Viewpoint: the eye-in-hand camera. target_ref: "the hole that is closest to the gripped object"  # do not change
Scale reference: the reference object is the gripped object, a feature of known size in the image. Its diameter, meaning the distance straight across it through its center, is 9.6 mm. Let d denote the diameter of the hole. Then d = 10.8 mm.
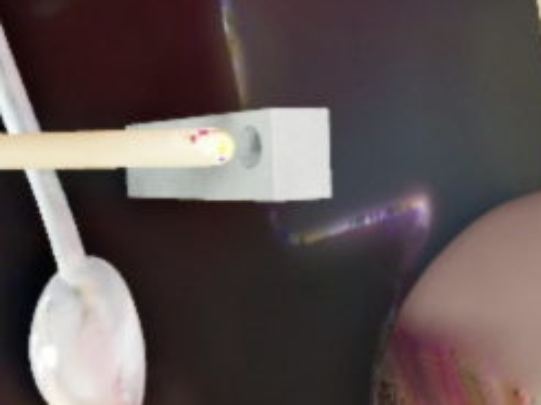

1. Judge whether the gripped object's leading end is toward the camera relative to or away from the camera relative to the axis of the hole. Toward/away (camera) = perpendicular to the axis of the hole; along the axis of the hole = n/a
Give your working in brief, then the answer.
Leading end at x=231, y=146, hole at x=249, y=147
Gap along the axis ≈ 0.2 mm
Pushed straight in, it lands at x=232, y=146
Its miss has a component of 16.7 px away from the camera
Scale that way ≈ 2.21 px/mm
Offset = 16.7 / 2.21 = 7.6 mm
Final answer: away
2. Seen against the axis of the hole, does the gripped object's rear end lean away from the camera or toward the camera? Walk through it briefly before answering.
If it were straight, the gripped object would be seen about 57° from end-on
It's seen about 60° from end-on
Its rear end leans 60 - 57 = 3° away from the camera, so its leading end points toward the camera
Final answer: away
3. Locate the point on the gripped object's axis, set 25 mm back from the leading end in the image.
x=142, y=148
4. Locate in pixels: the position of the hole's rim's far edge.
x=237, y=147
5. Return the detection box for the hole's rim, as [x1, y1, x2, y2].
[237, 125, 261, 168]
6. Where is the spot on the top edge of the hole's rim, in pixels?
x=248, y=125
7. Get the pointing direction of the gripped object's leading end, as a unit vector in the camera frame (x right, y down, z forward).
[0.91, -0.01, 0.41]
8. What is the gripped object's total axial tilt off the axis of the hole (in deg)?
3 degrees
